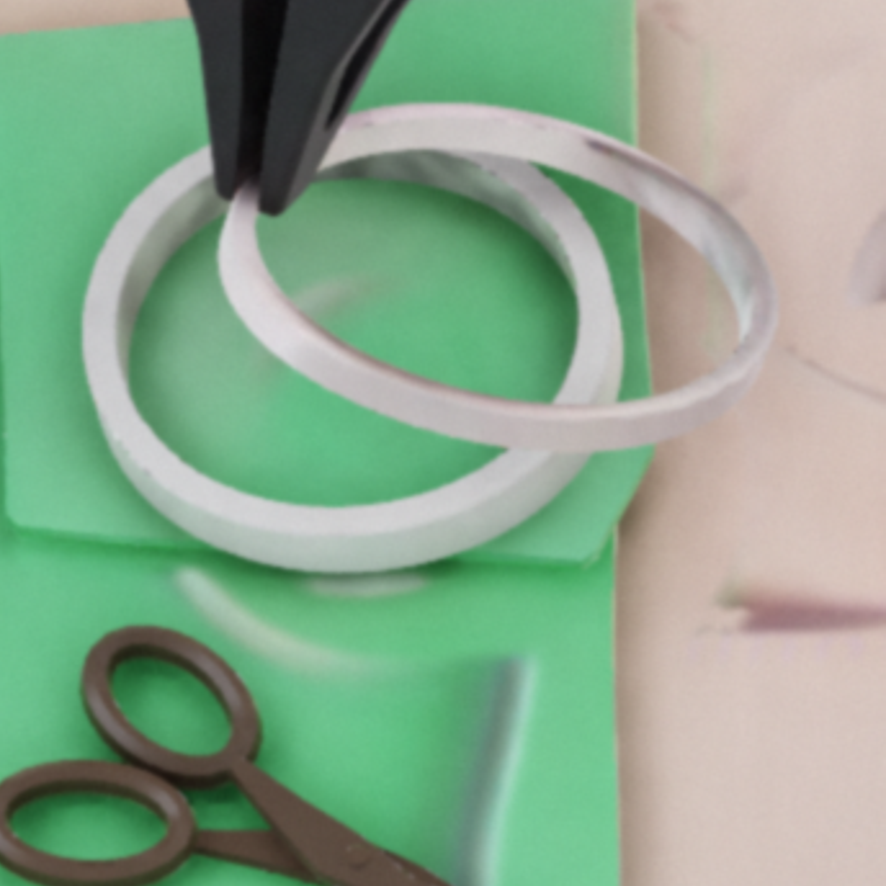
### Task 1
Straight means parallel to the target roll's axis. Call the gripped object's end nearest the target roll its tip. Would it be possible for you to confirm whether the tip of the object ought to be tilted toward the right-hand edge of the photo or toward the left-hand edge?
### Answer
It ought to be tilted toward the right-hand edge.

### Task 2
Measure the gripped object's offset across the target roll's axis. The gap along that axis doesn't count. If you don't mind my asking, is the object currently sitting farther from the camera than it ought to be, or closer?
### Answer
closer

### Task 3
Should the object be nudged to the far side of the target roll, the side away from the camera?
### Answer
Yes

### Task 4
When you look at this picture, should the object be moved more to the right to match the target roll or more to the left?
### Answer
left

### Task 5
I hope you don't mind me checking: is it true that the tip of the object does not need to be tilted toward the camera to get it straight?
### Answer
Yes
